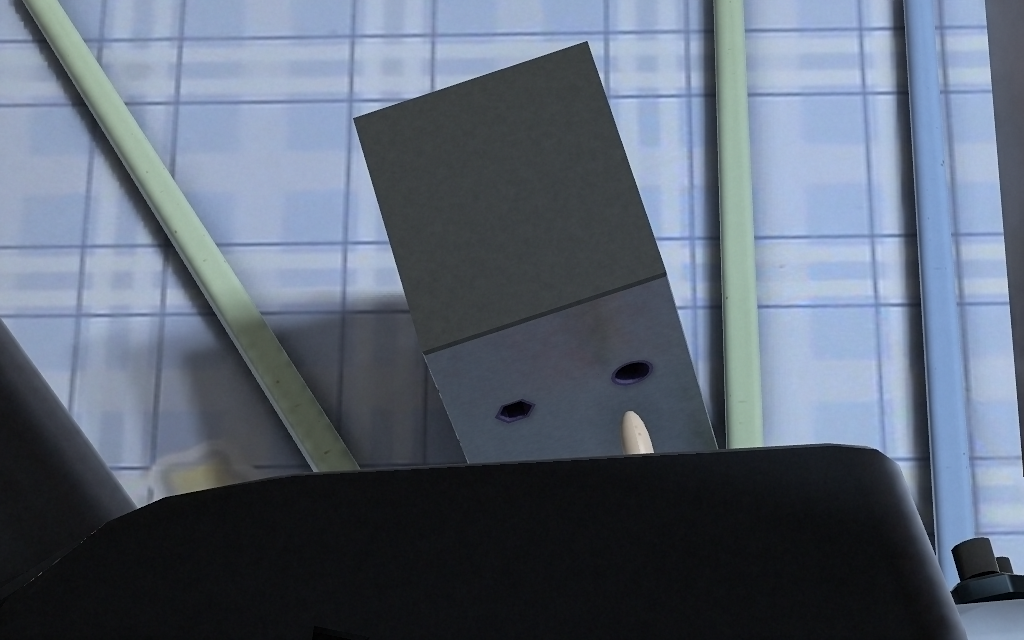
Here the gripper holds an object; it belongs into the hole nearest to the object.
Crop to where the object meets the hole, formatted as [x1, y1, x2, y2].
[580, 340, 690, 450]
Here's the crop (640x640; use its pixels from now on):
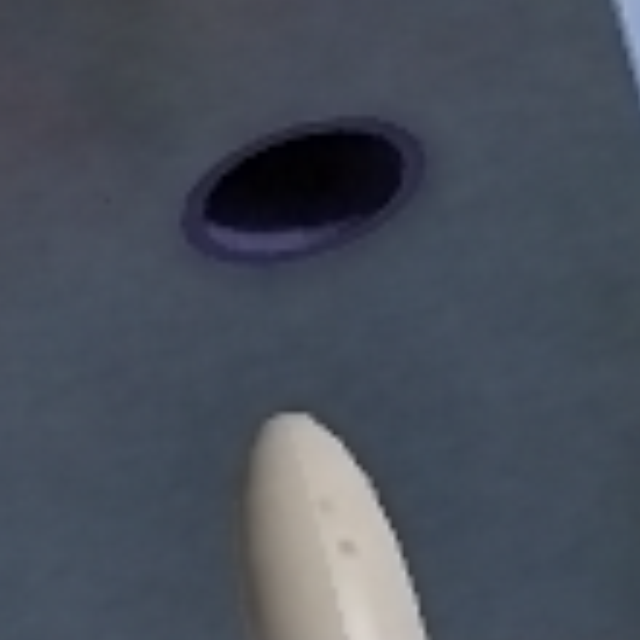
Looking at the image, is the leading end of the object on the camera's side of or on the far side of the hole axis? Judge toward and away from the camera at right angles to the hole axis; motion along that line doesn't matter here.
Far side
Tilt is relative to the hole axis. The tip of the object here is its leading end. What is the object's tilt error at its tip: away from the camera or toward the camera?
The tip is off by 12° toward the camera.
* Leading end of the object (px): [280, 414]
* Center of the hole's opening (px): [303, 191]
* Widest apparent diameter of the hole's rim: 210 px
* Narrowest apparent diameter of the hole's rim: 108 px
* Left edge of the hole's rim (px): [203, 224]
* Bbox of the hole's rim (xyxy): [202, 130, 404, 252]
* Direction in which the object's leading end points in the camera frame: [-0.22, -0.91, 0.35]
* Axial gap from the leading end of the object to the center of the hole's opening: 6 mm
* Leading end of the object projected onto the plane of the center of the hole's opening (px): [228, 253]
